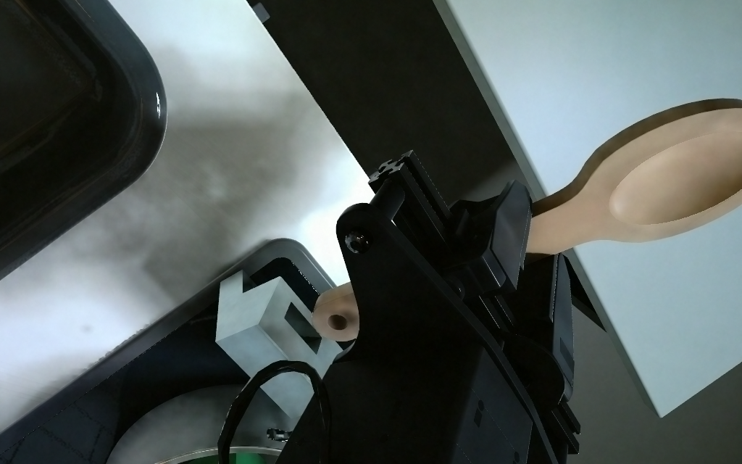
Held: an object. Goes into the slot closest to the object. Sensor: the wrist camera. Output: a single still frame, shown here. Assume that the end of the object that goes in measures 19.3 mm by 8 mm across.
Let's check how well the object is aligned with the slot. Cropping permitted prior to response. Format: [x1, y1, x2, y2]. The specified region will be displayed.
[270, 280, 390, 400]
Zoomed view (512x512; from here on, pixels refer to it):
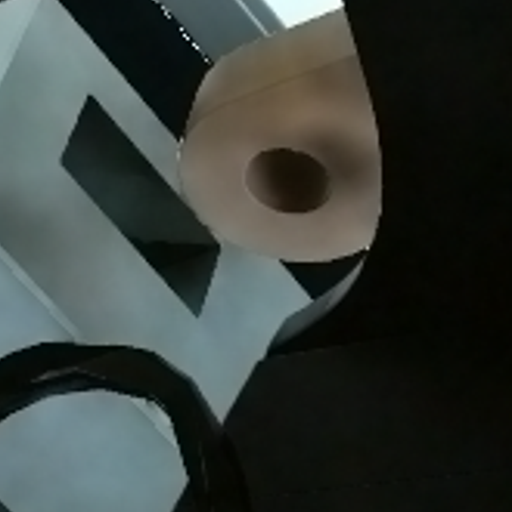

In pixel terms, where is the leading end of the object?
[208, 187]

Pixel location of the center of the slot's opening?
[143, 206]

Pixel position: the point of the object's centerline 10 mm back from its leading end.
[299, 149]

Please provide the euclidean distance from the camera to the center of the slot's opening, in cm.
19.5 cm

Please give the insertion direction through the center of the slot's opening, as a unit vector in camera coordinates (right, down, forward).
[-0.83, 0.39, 0.40]

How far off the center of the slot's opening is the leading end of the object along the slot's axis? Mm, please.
5.6 mm

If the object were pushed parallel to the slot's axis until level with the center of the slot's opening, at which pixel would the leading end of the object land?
[158, 206]

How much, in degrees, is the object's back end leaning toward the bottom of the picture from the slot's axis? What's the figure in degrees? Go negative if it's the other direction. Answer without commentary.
-1

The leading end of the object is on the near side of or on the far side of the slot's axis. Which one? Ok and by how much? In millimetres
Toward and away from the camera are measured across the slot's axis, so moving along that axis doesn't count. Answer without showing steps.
2.1 mm to the far side

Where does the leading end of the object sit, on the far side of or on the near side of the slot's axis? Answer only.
far side

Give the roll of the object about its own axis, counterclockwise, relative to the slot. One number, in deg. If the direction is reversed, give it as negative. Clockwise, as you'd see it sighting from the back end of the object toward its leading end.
0
